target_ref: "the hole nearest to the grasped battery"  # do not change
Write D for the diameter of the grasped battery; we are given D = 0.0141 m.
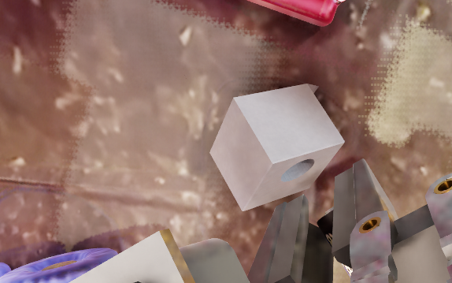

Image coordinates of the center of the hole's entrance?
(297, 170)

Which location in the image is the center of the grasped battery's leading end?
(330, 209)

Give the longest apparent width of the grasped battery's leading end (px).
37

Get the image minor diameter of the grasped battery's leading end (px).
4

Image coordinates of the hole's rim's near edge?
(294, 164)

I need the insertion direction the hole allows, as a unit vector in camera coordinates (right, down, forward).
[-0.51, -0.82, 0.28]

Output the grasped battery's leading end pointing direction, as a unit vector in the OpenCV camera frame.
[-0.53, -0.83, 0.15]

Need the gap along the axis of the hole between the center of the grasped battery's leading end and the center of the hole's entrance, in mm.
20.6

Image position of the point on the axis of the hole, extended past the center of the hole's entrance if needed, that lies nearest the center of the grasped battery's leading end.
(325, 215)

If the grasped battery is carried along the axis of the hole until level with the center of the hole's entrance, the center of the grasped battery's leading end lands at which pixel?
(302, 163)

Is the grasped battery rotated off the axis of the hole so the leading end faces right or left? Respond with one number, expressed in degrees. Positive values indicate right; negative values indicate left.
-1

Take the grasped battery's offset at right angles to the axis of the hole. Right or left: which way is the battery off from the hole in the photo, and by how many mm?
Right, 2.8 mm

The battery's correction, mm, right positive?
-2.8 mm

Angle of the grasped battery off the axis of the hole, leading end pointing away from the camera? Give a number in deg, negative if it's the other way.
-7

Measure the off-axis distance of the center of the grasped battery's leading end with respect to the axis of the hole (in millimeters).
4.7
